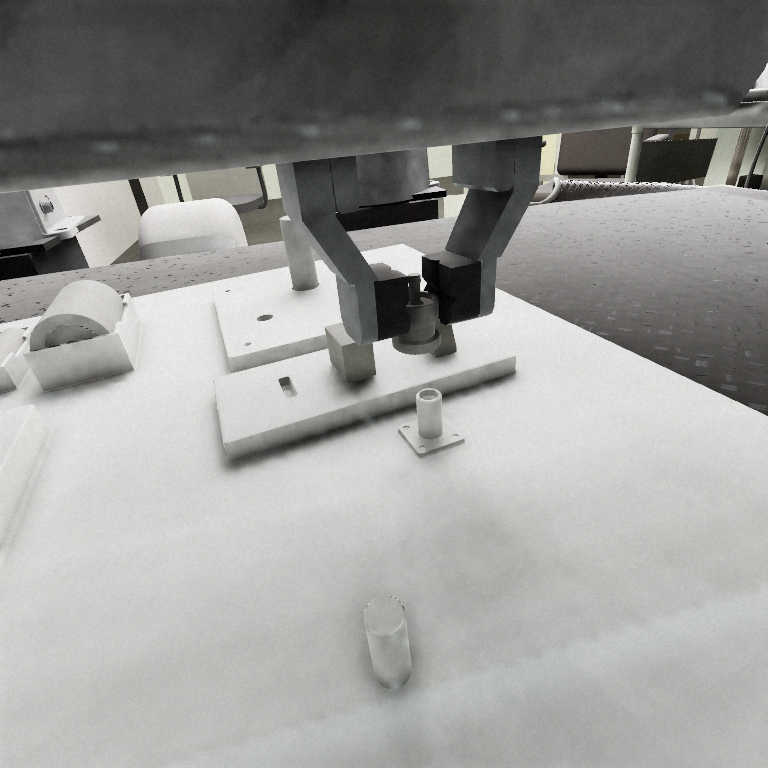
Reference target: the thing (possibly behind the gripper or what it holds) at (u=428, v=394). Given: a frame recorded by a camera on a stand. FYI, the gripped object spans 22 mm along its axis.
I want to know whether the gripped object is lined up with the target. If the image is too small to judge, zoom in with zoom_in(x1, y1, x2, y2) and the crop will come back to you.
zoom_in(330, 240, 540, 450)
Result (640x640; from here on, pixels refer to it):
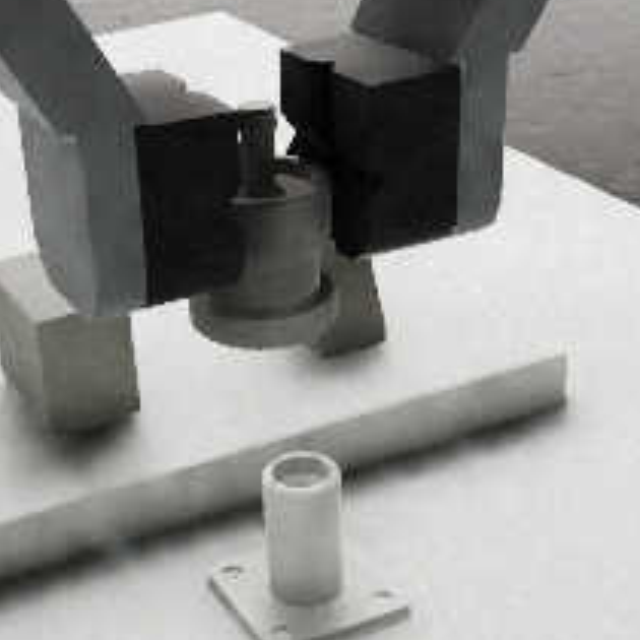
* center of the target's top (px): (301, 471)
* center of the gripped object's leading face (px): (263, 317)
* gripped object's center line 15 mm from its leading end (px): (258, 176)
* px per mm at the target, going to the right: 9.4
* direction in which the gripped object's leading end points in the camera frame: [0.07, 0.85, 0.52]
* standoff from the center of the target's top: 17.8 mm
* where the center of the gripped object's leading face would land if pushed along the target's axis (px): (272, 466)

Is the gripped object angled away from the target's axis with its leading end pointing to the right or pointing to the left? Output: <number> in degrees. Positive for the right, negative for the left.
-1.4

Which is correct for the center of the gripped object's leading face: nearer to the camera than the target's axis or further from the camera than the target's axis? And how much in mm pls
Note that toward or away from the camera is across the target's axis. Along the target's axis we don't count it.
1.3 mm further

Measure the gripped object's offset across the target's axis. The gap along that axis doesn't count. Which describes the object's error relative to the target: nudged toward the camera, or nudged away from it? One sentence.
It's nudged away from the camera.
